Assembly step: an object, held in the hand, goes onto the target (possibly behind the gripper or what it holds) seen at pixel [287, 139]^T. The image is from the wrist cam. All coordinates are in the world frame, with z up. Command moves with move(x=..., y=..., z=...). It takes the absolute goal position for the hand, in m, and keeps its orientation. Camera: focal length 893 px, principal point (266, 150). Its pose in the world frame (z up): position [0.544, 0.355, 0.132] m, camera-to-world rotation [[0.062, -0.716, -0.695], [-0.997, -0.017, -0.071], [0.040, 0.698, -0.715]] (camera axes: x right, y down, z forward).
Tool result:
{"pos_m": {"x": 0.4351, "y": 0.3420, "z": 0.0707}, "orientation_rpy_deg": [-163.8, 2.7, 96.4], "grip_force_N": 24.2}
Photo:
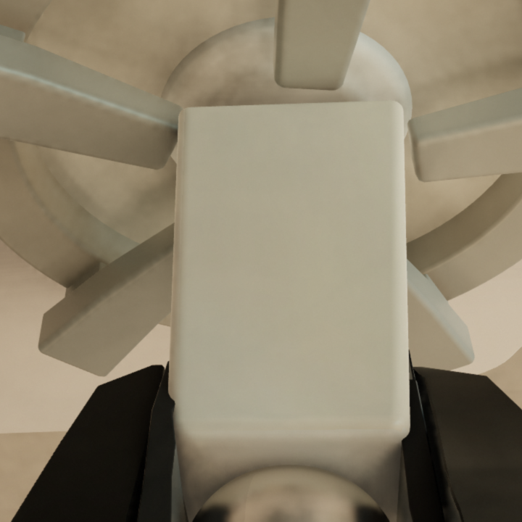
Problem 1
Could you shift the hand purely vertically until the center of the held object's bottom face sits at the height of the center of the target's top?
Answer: move(x=0.4351, y=0.3420, z=0.0534)
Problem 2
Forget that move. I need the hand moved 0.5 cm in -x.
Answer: move(x=0.4301, y=0.3420, z=0.0707)
